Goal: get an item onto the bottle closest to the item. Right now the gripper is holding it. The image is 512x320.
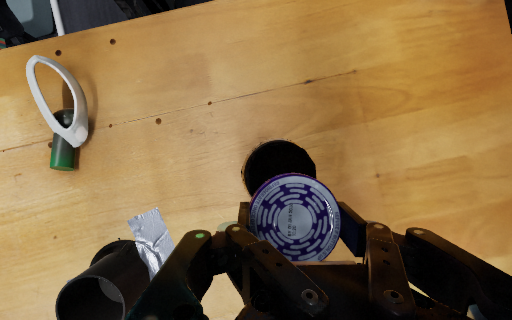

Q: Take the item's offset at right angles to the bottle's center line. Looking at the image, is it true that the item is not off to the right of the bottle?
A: No

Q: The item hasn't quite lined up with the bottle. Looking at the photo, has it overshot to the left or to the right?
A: It has overshot to the right.

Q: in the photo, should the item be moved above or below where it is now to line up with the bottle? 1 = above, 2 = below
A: 1

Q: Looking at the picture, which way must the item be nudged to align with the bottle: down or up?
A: Up

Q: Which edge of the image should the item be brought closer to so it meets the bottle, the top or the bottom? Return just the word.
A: top
